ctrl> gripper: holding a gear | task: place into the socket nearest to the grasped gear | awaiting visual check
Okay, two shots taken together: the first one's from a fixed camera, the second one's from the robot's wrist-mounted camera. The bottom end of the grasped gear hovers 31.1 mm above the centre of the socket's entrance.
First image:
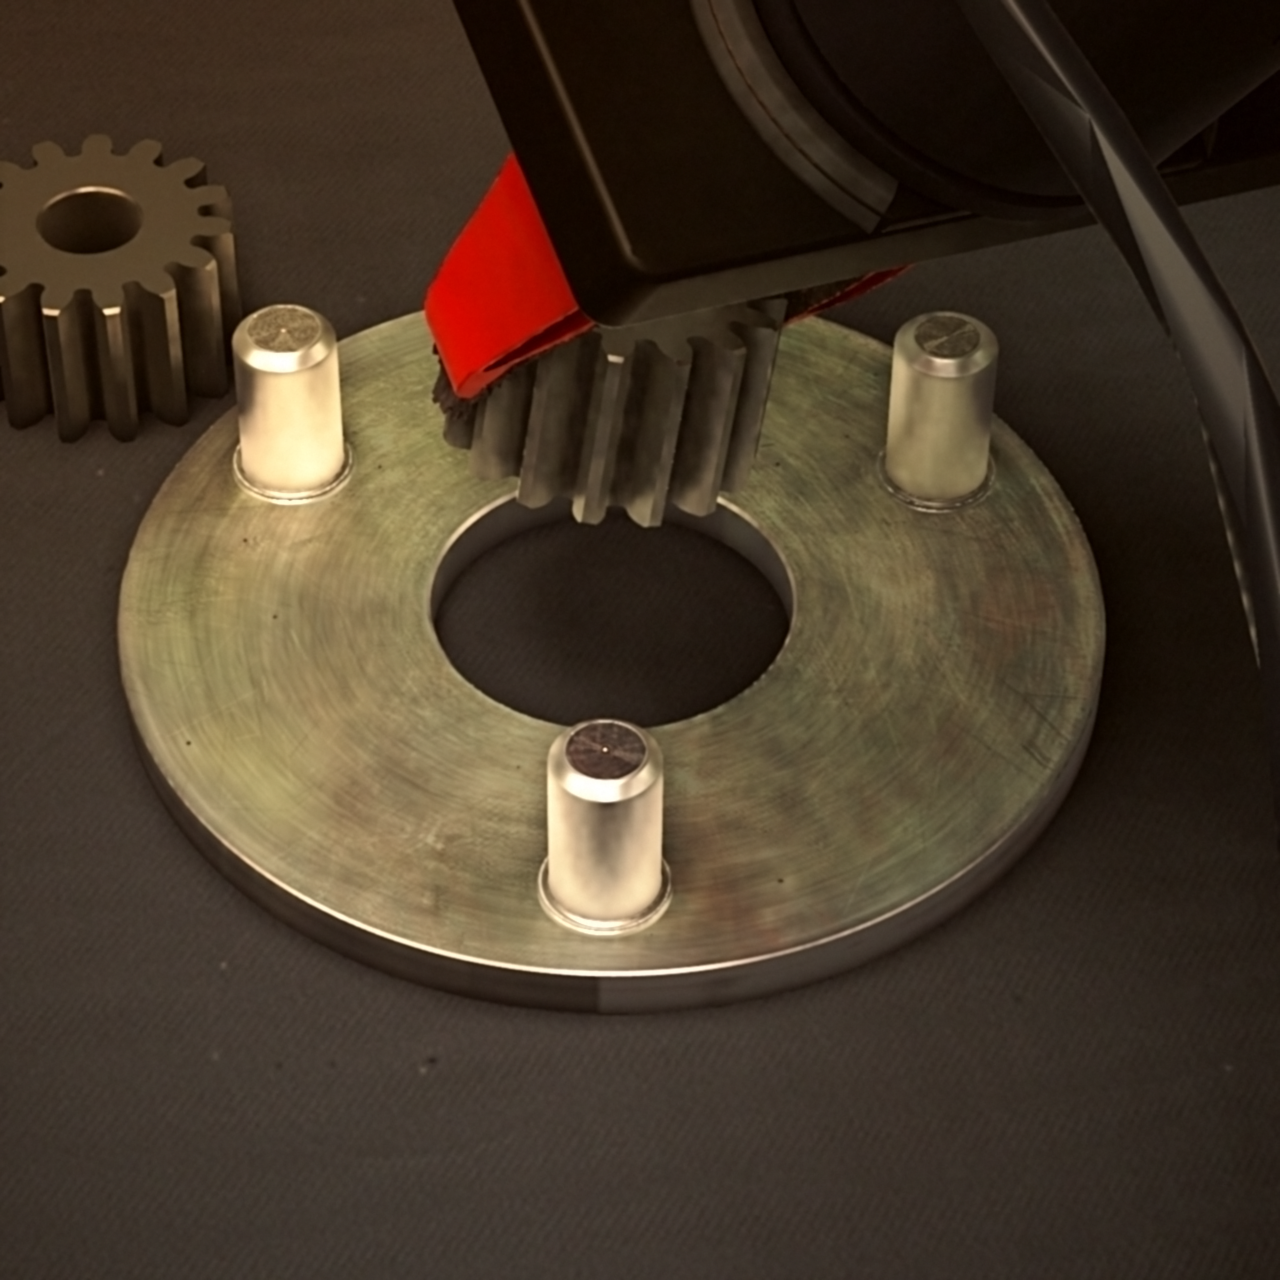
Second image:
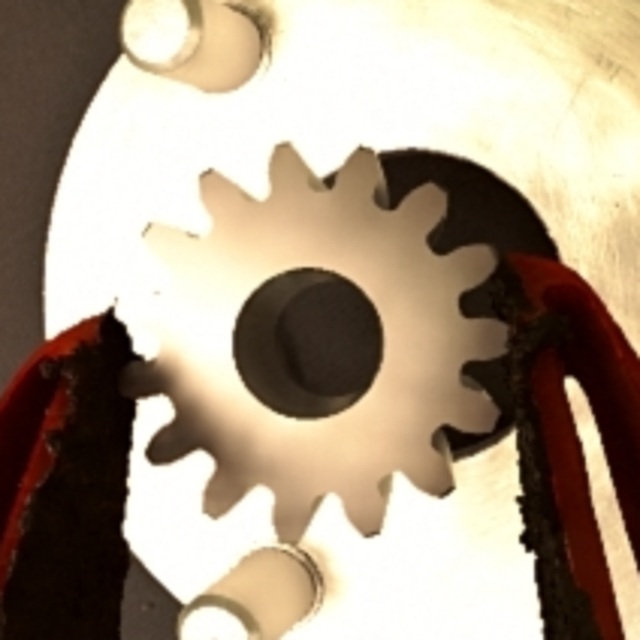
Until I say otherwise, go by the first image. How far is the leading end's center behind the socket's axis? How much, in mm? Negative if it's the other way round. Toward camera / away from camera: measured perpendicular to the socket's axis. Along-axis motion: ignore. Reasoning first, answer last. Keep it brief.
The first image: leading end at (598, 440), socket at (612, 597)
The second image: leading end at (333, 338), socket at (407, 310)
Let g be the gap along the axis, d the offset away from the first image's camera, and s the offset to the right in the first image
s ≈ -2.0 mm
In the first image it looks 20.9 mm out along the axis: 0.72 g + 0.7 d = 20.9
In the second image it looks 10.2 mm out along the axis: 0.24 g - 0.68 d - 0.69 s = 10.2
Solving: g = 31.0 mm, d = -2.0 mm
Answer: -2.0

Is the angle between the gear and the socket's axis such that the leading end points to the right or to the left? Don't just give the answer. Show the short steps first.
Leading end at (598, 440)
10 mm back along its center line: (609, 376)
If it were straight, that would be at (598, 383)
The difference has a component of 10.9 px to the right
At about 7.6 px/mm, that's 10.9 / 7.6 = 1.4 mm
Its back end leans asin(1.4 / 10) = 8° that way, so its leading end points to the left
Answer: Left

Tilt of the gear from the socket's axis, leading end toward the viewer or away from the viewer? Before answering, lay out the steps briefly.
If it were straight, the gear would be seen about 48° from end-on
It's seen about 58° from end-on
Its back end leans 58 - 48 = 10° away from the viewer, so its leading end points toward the viewer
Answer: Toward
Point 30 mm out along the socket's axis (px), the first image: (613, 436)
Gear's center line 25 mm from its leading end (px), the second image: (307, 343)
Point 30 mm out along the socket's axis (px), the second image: (355, 329)
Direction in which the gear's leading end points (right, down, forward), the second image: [0.20, 0.16, 0.97]
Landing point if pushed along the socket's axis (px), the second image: (391, 316)
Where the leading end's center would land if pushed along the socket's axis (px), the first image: (597, 607)

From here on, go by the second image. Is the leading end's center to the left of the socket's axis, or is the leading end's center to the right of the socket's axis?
Left
